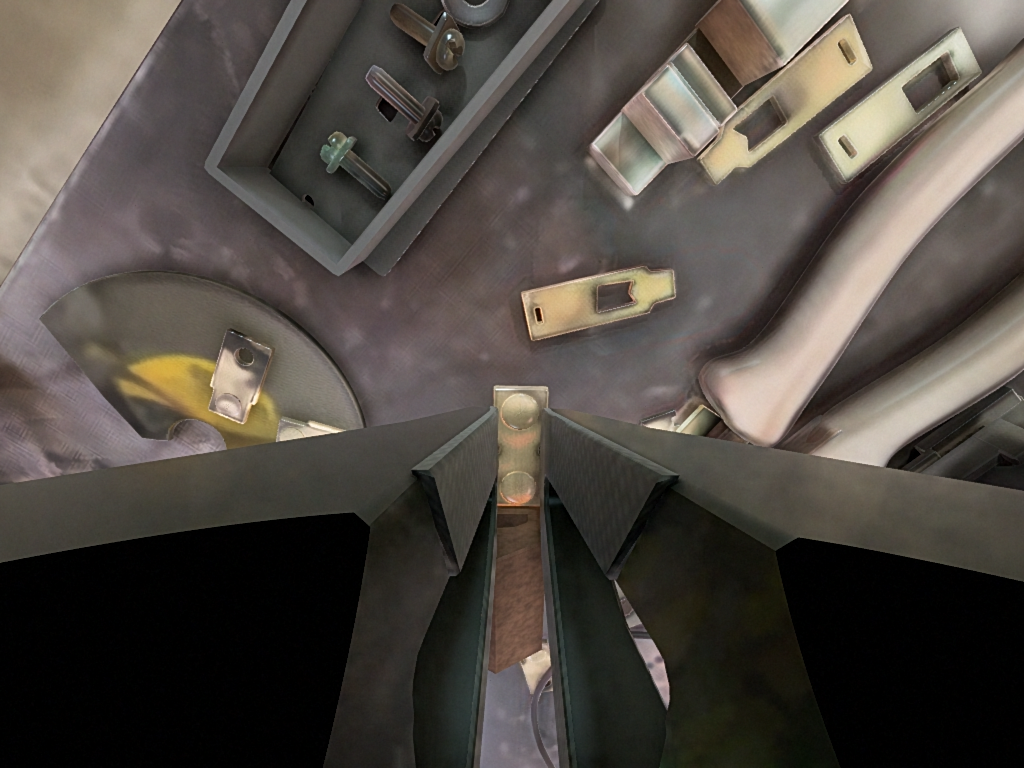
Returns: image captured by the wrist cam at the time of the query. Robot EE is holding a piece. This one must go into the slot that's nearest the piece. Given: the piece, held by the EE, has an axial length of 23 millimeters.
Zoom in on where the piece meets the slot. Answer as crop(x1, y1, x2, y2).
crop(400, 350, 640, 590)
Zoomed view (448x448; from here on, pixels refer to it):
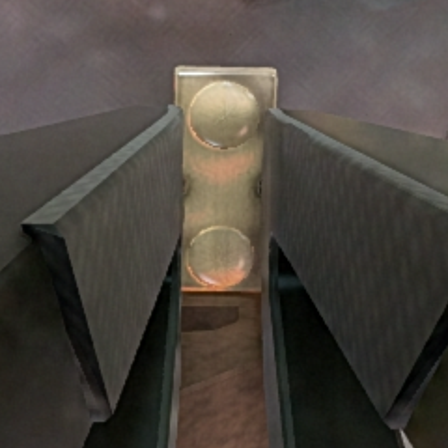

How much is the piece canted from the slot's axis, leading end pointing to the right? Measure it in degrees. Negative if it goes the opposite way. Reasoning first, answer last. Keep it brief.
Leading end at (219, 290)
20 mm back along its center line: (225, 105)
If it were straight, that would be at (223, 110)
The difference has a component of 2.1 px to the right
At about 10.67 px/mm, that's 2.1 / 10.67 = 0.2 mm
Its back end leans asin(0.2 / 20) = 1° that way, so its leading end points to the left
=> -1

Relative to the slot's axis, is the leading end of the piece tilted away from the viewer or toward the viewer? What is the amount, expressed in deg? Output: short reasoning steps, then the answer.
Leading end at (219, 290)
20 mm back along its center line: (225, 105)
If it were straight, that would be at (223, 110)
The difference has a component of 5.4 px away from the viewer
At about 4.37 px/mm, that's 5.4 / 4.37 = 1.2 mm
Its back end leans asin(1.2 / 20) = 3° that way, so its leading end points toward the viewer
=> 3 degrees toward

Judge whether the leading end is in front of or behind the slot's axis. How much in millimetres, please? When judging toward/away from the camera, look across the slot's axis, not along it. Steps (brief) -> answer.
Leading end at (219, 290), slot at (181, 318)
Gap along the axis ≈ 0.9 mm
Pushed straight in, it lands at (219, 297)
Its miss has a component of 21.3 px away from the viewer
Scale that way ≈ 6.25 px/mm
Offset = 21.3 / 6.25 = 3.4 mm
=> 3.4 mm behind

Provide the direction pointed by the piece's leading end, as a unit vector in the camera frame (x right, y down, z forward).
[-0.02, 0.95, 0.30]

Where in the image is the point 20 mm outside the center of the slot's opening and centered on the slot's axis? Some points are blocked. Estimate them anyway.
(181, 134)

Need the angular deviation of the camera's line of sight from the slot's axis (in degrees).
52

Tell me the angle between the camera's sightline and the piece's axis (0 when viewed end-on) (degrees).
58

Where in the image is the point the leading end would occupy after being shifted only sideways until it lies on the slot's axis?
(181, 311)
